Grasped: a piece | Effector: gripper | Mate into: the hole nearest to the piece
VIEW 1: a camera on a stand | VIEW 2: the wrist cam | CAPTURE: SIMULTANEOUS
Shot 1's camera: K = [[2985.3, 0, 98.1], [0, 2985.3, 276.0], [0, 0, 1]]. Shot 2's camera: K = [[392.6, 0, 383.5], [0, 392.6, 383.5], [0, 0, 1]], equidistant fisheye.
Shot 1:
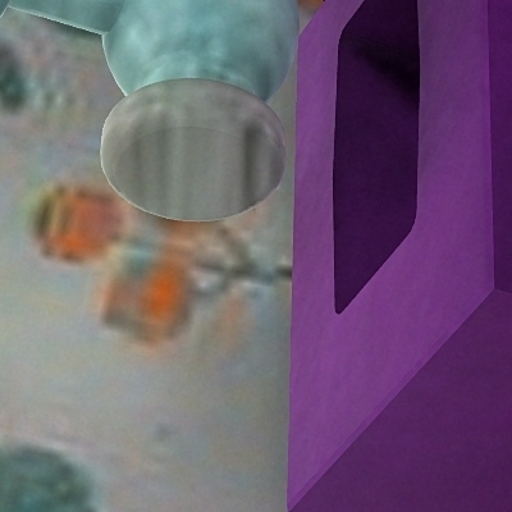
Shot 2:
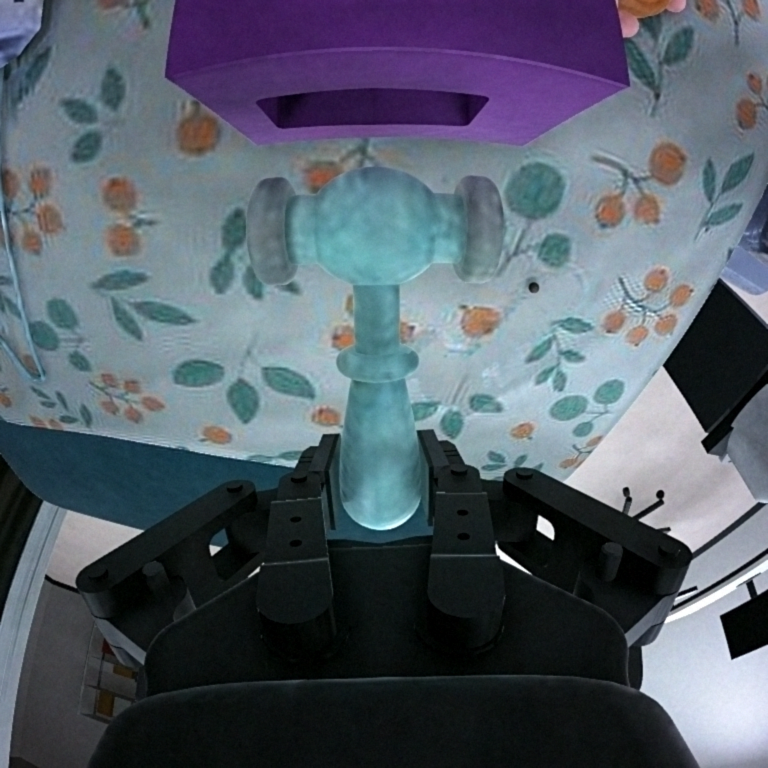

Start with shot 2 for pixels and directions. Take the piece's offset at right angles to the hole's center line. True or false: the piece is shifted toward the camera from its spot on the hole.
True
